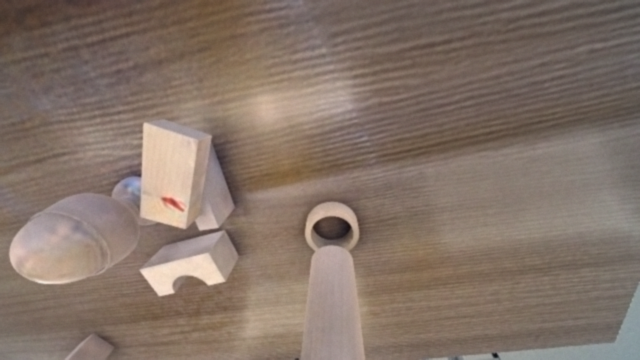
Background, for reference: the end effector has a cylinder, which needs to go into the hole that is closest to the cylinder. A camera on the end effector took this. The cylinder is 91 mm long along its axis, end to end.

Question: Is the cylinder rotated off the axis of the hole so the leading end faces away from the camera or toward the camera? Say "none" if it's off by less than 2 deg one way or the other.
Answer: none
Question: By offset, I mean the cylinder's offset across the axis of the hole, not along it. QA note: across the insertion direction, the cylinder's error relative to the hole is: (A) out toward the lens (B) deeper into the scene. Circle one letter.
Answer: B
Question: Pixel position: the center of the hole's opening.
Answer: (331, 234)
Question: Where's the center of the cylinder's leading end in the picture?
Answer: (332, 262)
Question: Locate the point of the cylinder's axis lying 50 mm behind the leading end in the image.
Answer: (332, 330)
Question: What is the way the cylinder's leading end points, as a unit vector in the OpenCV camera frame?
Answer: [0.05, -0.40, 0.92]
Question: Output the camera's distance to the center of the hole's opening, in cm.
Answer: 18.1 cm
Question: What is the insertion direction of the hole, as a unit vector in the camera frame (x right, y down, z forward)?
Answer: [0.04, -0.38, 0.92]
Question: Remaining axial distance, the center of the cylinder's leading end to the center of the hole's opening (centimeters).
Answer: 1.47 cm
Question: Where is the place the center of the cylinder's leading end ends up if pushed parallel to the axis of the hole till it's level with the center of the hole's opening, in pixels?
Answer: (331, 248)
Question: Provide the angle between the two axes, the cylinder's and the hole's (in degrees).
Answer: 1 deg
